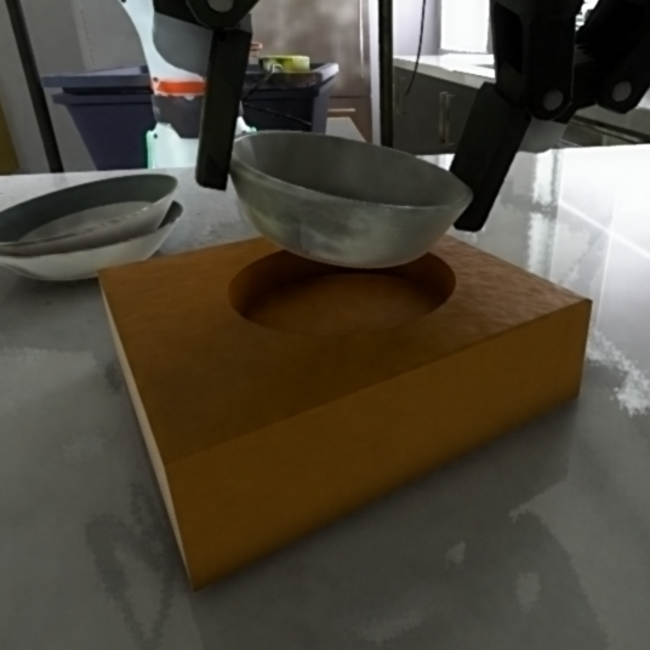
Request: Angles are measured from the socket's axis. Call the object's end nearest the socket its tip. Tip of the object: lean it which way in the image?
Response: Right

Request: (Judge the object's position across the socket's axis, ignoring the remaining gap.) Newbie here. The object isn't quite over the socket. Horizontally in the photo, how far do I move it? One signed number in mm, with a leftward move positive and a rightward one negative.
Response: -0.9 mm

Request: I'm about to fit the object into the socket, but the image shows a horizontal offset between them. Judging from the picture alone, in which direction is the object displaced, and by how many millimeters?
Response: Left, 0.9 mm.

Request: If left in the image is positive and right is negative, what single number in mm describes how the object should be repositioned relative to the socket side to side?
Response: -0.9 mm

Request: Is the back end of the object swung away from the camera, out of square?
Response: No
